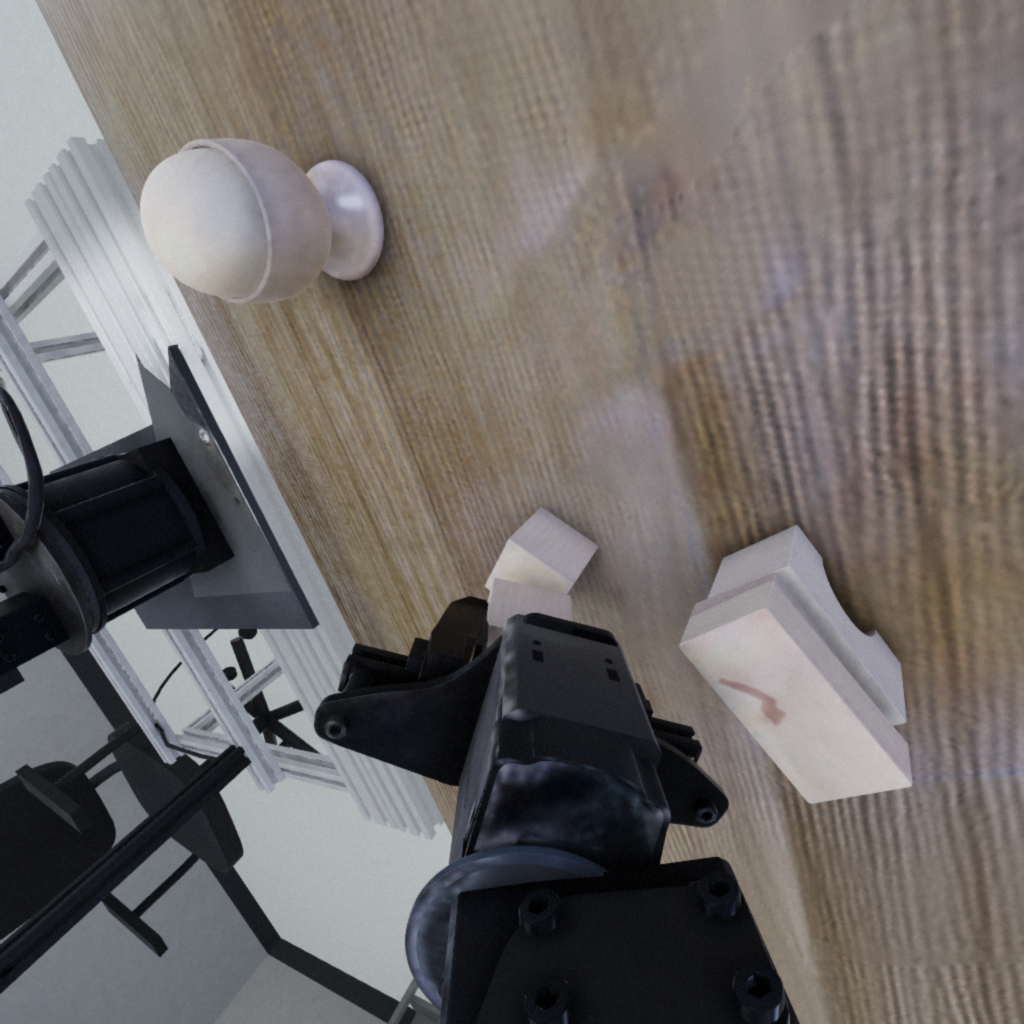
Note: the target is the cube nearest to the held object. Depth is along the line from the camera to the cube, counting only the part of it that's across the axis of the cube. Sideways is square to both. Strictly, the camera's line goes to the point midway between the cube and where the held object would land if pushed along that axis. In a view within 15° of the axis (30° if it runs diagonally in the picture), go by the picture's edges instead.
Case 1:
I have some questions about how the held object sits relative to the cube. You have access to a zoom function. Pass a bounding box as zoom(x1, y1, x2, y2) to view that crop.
zoom(430, 470, 640, 680)
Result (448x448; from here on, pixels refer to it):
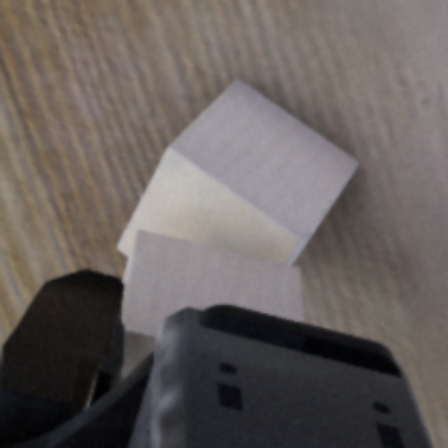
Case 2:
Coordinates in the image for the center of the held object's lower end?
[198, 312]
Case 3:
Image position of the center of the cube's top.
[203, 245]
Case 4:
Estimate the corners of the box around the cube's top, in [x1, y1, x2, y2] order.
[113, 145, 303, 340]
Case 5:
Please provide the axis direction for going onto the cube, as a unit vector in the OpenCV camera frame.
[0.47, -0.42, 0.77]
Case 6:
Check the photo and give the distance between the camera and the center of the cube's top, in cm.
22.3 cm
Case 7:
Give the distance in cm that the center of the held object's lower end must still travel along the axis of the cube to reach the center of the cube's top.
1.48 cm
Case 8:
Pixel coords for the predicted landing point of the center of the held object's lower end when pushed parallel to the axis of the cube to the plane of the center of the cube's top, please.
[235, 266]
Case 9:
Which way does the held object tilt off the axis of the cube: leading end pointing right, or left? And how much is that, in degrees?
left, 19.8°
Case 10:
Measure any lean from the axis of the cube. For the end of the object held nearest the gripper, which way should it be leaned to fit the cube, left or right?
left
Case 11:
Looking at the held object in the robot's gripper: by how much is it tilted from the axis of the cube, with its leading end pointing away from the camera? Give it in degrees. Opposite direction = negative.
15.5
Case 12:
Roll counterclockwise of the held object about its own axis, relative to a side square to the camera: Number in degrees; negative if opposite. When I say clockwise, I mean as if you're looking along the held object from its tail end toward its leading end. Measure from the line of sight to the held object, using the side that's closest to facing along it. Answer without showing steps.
-11.0
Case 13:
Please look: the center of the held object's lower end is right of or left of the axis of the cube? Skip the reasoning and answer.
right
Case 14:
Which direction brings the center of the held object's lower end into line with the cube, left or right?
left
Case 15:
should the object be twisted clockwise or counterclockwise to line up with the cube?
clockwise
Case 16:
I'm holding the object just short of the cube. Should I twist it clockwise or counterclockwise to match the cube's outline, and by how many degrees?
Clockwise, 10.8 degrees.
